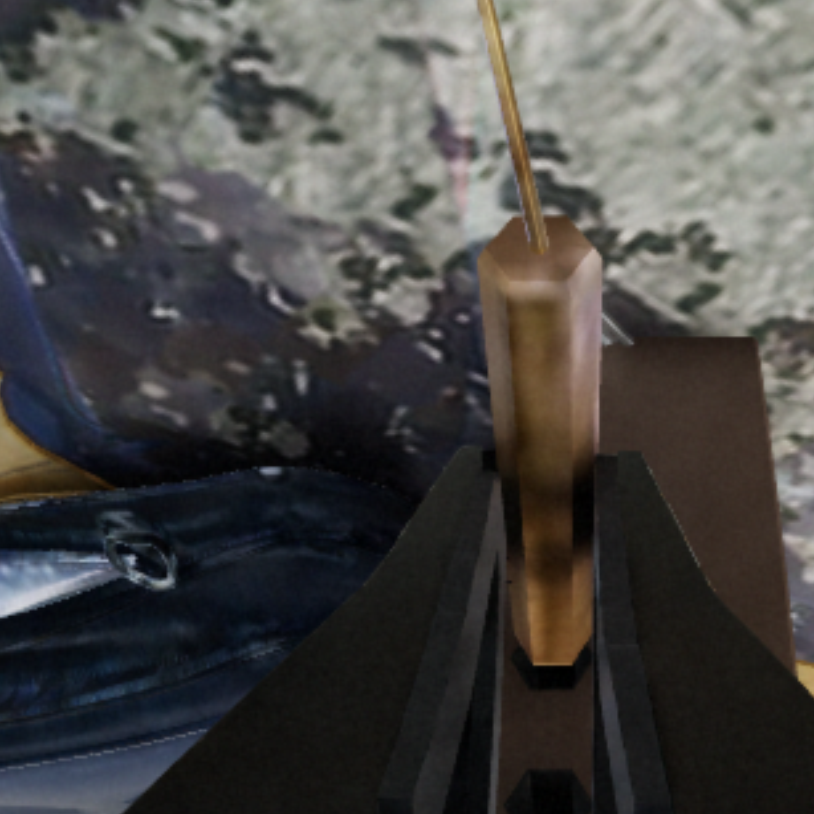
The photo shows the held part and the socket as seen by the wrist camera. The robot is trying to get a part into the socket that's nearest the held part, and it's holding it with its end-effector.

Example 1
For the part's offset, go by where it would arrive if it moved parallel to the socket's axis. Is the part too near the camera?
Yes
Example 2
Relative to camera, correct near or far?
Far
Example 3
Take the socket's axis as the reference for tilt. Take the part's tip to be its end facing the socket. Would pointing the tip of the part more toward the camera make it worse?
No
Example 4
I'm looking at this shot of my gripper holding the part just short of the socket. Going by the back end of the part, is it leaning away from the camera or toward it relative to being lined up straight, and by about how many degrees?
Toward the camera, 5°
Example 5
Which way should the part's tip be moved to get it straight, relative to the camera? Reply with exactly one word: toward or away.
toward
